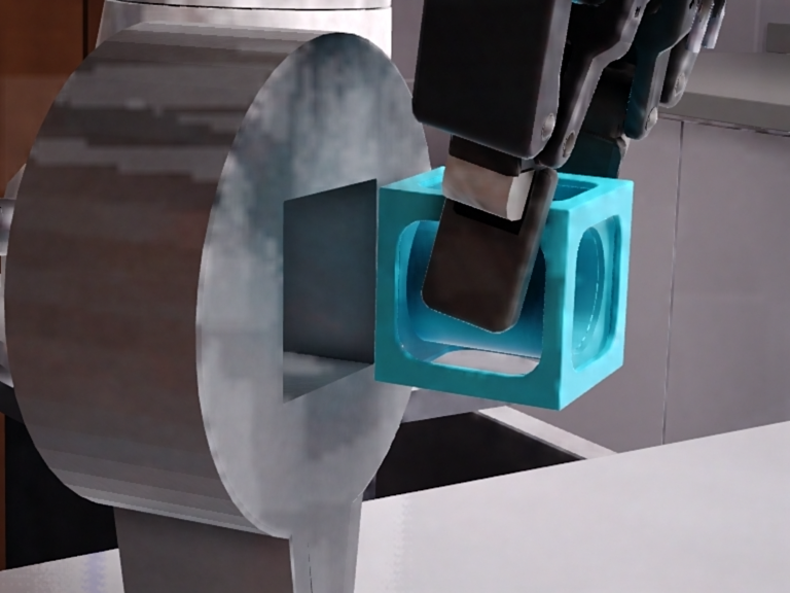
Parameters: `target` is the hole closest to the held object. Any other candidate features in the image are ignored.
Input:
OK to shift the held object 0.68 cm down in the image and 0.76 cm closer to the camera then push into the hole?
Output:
Yes. It's already straight, so go ahead.

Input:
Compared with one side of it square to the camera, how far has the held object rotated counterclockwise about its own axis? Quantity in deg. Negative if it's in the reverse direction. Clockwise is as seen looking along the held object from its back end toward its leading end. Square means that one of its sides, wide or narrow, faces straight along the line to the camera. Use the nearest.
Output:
15

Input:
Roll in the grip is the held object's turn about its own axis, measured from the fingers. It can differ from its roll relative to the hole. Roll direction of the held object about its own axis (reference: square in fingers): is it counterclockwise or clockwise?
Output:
counterclockwise
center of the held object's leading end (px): (416, 267)
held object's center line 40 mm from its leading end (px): (578, 289)
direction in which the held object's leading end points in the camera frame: [-0.91, -0.13, 0.40]
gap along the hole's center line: 1.75 cm
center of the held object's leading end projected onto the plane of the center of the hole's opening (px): (349, 260)
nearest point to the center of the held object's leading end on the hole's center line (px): (398, 295)
